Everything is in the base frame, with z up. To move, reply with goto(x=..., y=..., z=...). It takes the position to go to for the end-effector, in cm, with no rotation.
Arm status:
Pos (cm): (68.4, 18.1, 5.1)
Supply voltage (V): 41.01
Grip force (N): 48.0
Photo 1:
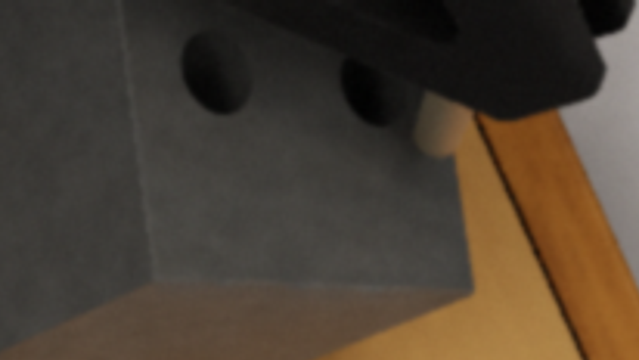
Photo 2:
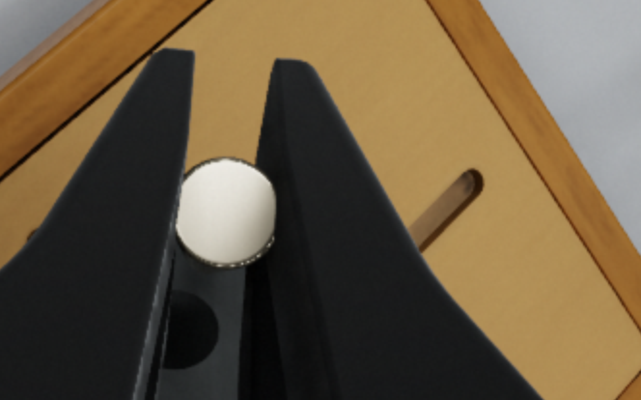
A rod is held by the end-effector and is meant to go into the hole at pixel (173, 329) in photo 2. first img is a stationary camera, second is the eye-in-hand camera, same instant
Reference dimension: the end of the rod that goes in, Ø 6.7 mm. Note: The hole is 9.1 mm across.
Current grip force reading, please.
48.0 N

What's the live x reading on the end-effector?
68.4 cm

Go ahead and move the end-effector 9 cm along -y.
goto(x=68.4, y=9.1, z=5.1)
